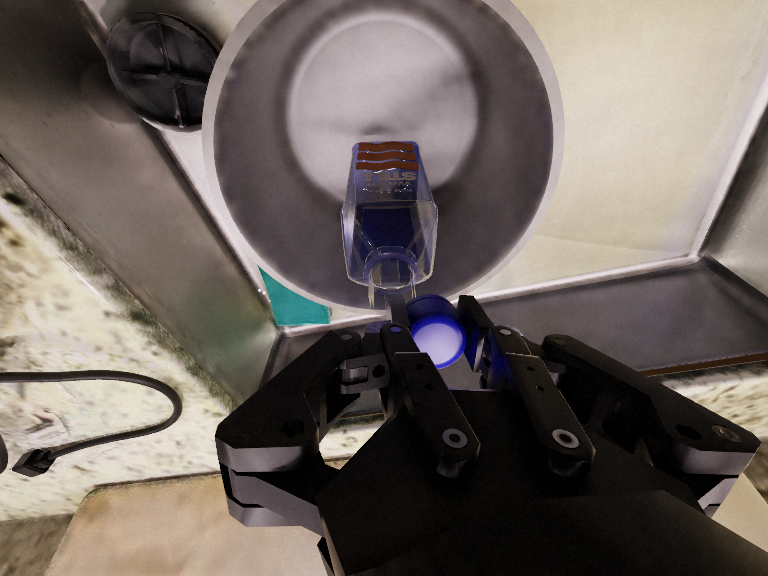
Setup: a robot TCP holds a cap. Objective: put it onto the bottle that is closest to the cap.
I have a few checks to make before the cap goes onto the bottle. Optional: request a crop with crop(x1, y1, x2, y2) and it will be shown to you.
crop(340, 240, 530, 430)
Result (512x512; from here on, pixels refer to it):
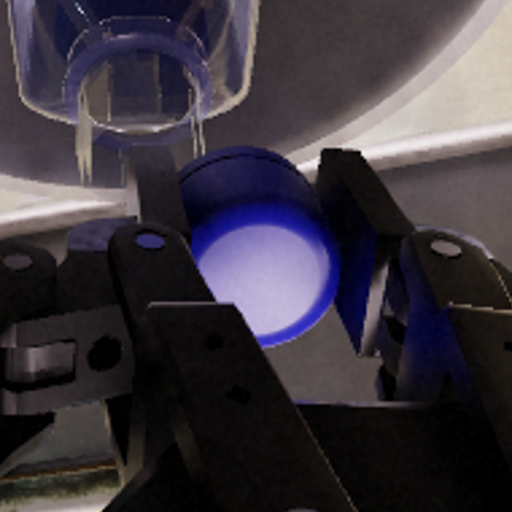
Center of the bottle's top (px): (141, 162)
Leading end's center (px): (236, 220)
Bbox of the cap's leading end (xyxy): [155, 146, 317, 291]
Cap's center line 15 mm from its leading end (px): (249, 259)
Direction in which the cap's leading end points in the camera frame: [-0.03, -0.37, 0.93]
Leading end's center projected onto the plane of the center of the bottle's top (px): (232, 193)

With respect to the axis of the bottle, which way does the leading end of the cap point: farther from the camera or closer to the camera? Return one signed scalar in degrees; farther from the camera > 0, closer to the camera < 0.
18

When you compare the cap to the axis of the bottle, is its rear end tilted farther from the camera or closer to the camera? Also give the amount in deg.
18° closer

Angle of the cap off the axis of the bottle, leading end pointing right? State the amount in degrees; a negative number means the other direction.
-3

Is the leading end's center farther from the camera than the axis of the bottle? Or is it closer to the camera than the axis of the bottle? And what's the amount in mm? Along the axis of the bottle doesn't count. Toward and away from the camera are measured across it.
11 mm farther

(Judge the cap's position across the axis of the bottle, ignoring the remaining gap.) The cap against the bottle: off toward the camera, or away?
away
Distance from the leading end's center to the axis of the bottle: 20 mm
